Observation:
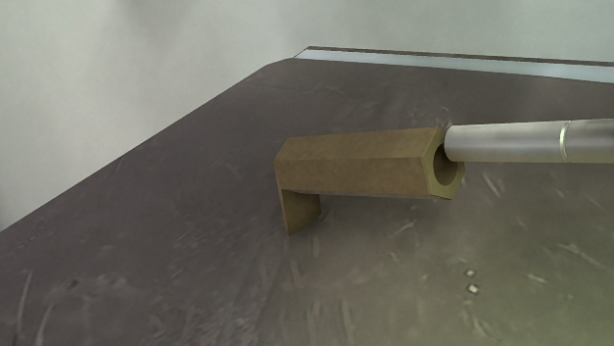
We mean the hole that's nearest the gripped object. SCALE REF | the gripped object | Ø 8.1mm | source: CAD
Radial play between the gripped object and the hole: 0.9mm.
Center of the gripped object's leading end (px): (451, 143)
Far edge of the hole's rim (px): (457, 163)
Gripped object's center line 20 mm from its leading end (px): (542, 142)
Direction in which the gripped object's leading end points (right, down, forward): [-0.65, -0.04, 0.76]
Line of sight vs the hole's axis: 58 degrees
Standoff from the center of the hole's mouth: 2 mm
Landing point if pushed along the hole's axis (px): (444, 143)

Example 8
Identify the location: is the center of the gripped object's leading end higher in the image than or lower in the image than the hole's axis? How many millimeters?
Higher, 5 mm

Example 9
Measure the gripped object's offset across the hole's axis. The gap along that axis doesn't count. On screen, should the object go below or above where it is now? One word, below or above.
below
